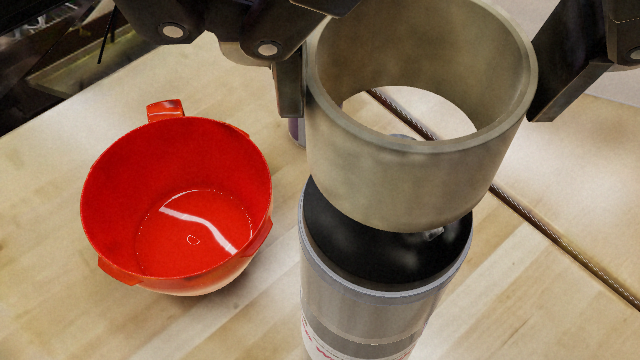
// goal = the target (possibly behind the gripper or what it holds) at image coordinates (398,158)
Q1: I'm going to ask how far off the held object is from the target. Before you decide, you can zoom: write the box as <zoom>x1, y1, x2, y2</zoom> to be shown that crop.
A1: <zoom>270, 0, 600, 330</zoom>
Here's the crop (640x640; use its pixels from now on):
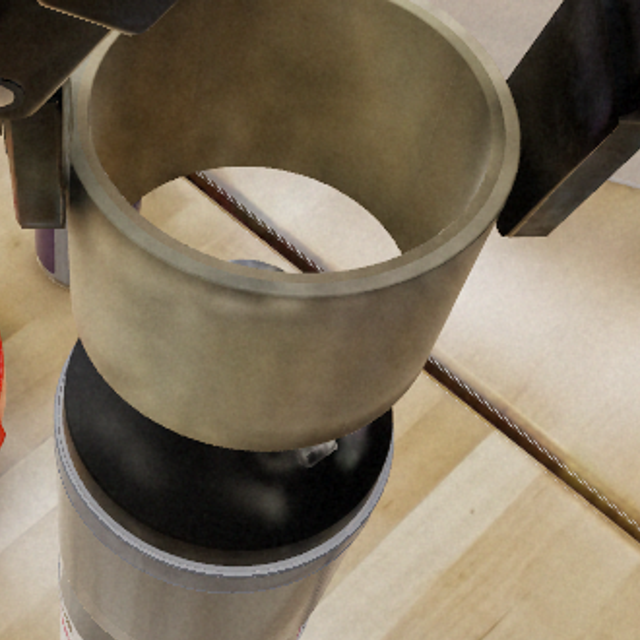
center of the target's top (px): (249, 307)
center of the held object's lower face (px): (252, 289)
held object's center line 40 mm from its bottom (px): (281, 135)
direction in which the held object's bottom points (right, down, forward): [0.02, 0.51, 0.86]
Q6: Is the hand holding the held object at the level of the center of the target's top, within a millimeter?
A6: no
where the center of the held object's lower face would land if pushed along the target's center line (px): (248, 304)
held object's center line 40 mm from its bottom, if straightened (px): (290, 132)
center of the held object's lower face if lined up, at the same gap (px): (253, 292)
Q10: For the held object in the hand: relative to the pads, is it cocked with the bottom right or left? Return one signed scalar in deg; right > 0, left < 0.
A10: 2
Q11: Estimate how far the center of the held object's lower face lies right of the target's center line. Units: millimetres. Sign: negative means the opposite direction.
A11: 0
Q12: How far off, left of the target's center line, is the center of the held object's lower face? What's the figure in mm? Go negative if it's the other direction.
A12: 0
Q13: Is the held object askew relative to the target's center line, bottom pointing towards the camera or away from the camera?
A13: away
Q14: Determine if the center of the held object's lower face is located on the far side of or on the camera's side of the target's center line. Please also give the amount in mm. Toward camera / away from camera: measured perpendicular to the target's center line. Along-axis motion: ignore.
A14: far side, 1 mm
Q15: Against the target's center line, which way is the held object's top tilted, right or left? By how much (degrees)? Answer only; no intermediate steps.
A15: left, 2°
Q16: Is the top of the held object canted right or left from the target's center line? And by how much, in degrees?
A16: left, 2°
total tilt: 2°
